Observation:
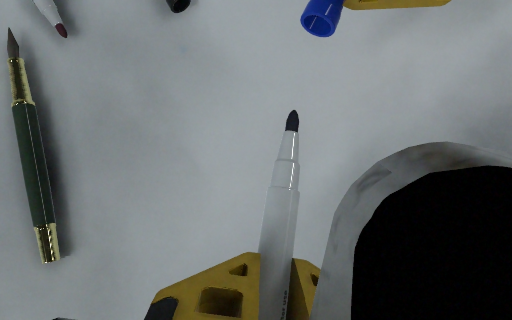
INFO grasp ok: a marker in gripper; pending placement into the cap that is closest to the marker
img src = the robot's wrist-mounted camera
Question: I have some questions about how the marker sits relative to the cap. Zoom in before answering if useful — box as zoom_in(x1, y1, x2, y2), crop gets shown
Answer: zoom_in(200, 0, 410, 210)
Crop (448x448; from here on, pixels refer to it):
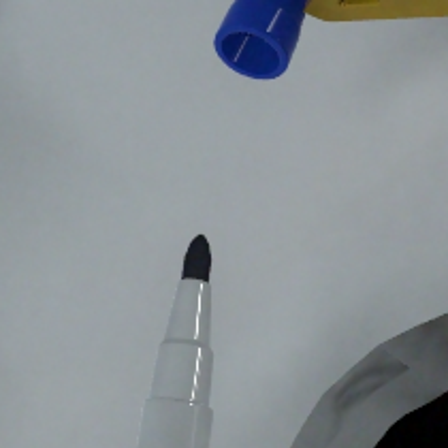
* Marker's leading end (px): (201, 235)
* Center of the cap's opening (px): (249, 54)
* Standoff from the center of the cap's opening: 33.6 mm
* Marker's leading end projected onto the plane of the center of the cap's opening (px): (274, 70)
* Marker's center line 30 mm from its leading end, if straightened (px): (129, 396)
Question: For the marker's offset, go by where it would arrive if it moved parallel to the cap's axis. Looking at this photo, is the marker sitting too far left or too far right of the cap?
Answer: It's sitting too far right.
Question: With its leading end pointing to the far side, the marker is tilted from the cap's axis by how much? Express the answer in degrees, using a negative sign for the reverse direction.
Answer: 1
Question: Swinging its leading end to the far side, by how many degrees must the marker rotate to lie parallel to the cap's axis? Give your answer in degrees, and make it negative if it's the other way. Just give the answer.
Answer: -1
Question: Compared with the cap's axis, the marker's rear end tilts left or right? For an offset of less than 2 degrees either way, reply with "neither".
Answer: Right
